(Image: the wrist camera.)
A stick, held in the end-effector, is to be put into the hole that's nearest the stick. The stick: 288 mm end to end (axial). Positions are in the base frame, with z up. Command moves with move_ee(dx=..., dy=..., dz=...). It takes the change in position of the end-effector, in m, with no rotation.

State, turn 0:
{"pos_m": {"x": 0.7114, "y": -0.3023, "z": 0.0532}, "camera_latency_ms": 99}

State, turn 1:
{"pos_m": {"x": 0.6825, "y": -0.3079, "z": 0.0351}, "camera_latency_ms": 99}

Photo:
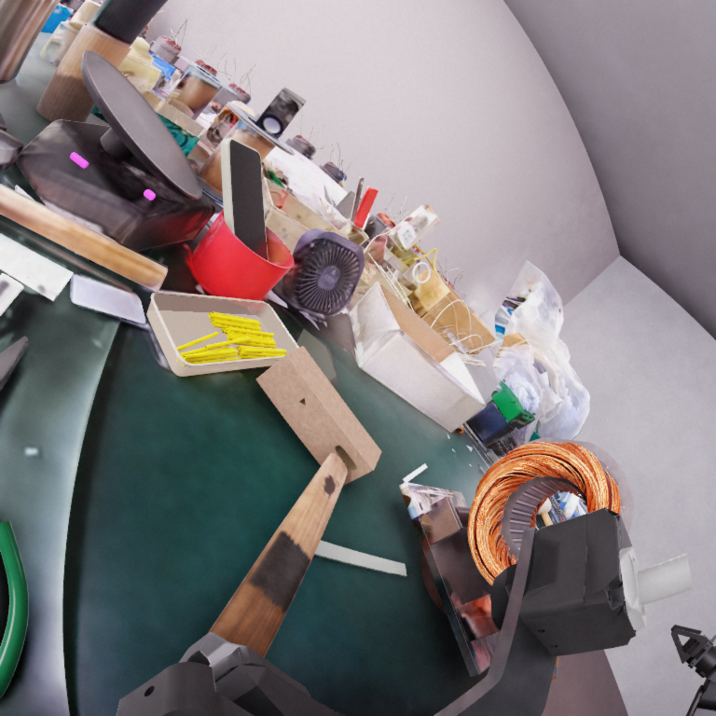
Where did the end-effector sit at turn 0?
{"x": 0.7114, "y": -0.3023, "z": 0.0532}

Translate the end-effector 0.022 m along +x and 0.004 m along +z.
move_ee(dx=0.0220, dy=0.0000, dz=0.0040)
